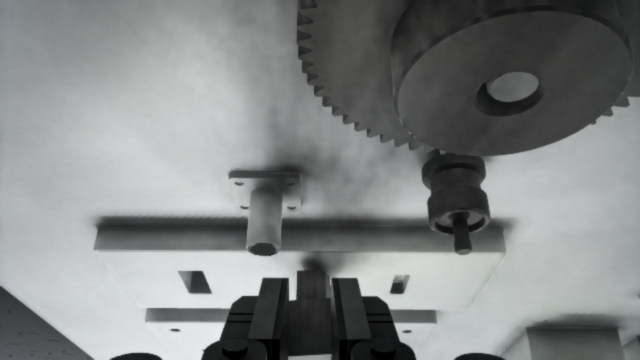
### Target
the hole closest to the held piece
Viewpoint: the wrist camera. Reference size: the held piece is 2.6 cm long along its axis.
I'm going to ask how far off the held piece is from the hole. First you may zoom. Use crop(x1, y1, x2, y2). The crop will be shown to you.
crop(220, 180, 400, 360)
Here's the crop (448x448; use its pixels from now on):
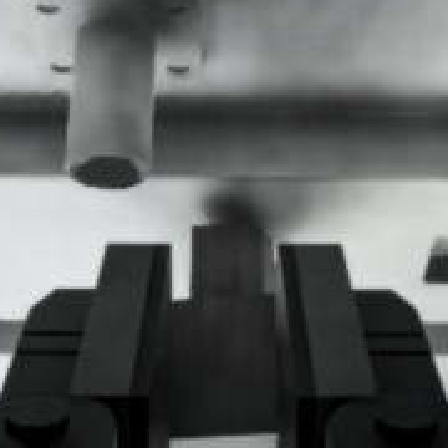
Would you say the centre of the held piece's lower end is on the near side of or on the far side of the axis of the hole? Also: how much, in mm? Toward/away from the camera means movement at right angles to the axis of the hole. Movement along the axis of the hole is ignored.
Near side, 9 mm
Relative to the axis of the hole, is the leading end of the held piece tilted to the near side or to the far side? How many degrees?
Far side, 5 degrees
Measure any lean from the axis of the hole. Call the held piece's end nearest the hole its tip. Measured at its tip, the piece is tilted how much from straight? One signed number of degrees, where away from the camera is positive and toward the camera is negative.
+5°
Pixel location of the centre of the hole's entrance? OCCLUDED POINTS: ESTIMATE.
(234, 257)
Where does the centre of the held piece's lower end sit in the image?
(238, 254)
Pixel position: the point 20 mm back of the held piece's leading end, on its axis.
(237, 417)
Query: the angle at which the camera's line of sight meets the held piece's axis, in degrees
64 degrees
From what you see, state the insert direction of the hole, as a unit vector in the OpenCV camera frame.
[0.00, -0.86, 0.52]
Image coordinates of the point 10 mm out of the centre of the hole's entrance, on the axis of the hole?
(233, 334)
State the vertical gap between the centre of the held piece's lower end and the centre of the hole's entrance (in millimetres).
3 mm
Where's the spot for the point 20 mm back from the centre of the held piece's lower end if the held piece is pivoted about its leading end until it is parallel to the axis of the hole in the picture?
(237, 422)
